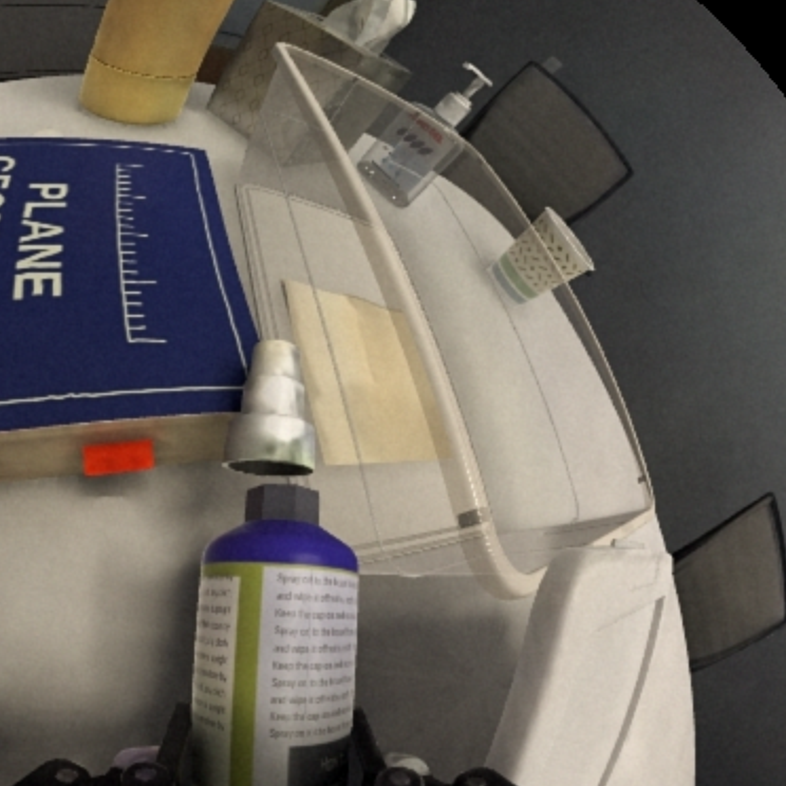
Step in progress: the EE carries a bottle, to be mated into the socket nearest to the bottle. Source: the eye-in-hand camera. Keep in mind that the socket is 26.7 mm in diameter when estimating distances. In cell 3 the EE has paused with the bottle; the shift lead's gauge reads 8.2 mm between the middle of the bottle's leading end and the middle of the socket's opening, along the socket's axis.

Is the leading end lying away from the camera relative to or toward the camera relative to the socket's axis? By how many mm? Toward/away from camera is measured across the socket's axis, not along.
Hard to tell from this view: probably between 7 mm toward and 10 mm away. A closer look or another angle would help.

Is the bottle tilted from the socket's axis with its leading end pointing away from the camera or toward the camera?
away

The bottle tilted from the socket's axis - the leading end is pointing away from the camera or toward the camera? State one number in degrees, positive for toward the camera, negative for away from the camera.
-10

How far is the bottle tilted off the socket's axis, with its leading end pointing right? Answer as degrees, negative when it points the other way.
0

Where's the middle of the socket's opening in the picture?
[267, 468]

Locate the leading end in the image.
[284, 495]

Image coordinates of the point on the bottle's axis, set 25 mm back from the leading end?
[280, 568]

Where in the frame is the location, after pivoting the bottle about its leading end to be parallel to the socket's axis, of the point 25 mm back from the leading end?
[279, 569]
